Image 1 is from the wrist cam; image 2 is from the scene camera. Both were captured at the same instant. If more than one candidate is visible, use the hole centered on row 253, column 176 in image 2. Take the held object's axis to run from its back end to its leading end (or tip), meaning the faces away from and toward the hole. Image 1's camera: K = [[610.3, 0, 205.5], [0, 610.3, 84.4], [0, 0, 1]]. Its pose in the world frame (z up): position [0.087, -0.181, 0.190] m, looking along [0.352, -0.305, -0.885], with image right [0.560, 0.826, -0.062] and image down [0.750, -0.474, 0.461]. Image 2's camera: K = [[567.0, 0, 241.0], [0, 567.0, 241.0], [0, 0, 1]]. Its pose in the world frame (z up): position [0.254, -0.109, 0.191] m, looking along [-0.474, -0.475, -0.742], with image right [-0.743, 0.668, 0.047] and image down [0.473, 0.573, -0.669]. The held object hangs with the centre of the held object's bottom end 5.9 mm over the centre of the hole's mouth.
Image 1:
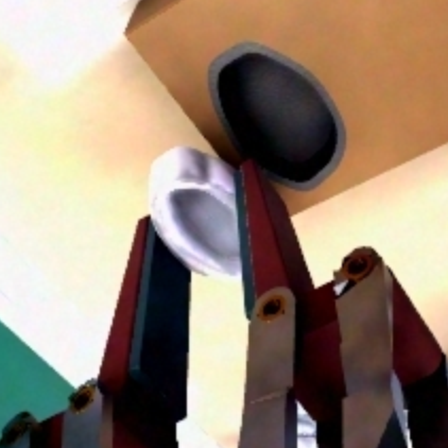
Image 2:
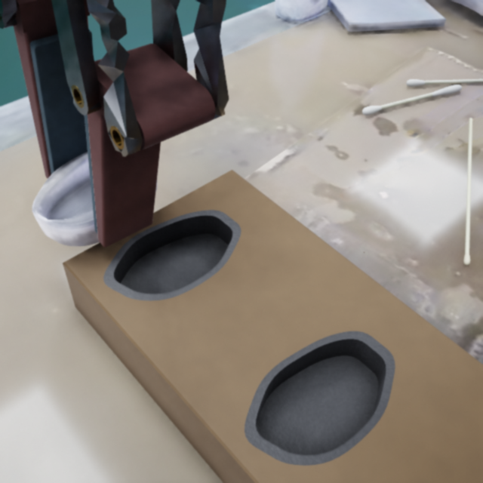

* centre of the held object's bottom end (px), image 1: (208, 199)
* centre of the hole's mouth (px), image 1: (278, 120)
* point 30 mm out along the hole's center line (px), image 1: (284, 178)
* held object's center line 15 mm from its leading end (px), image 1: (213, 233)
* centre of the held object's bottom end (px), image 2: (102, 207)
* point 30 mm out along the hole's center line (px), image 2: (172, 195)
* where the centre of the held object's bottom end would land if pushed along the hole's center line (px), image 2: (104, 217)
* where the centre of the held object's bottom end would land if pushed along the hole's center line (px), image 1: (209, 188)
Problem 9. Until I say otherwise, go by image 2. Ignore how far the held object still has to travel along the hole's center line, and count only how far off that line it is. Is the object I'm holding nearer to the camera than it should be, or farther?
It's farther than it should be.
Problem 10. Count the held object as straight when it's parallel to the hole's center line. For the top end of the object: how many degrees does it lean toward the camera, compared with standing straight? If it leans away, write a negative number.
+8°
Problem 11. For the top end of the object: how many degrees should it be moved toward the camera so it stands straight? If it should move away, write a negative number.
-8°
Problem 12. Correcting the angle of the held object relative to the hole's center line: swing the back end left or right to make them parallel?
right
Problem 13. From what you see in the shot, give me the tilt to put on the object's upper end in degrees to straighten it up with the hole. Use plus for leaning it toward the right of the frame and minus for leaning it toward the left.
3°
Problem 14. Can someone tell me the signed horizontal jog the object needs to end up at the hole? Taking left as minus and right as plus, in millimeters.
+25.3 mm
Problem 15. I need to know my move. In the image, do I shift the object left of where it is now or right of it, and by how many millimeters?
Right of it, 25.3 mm
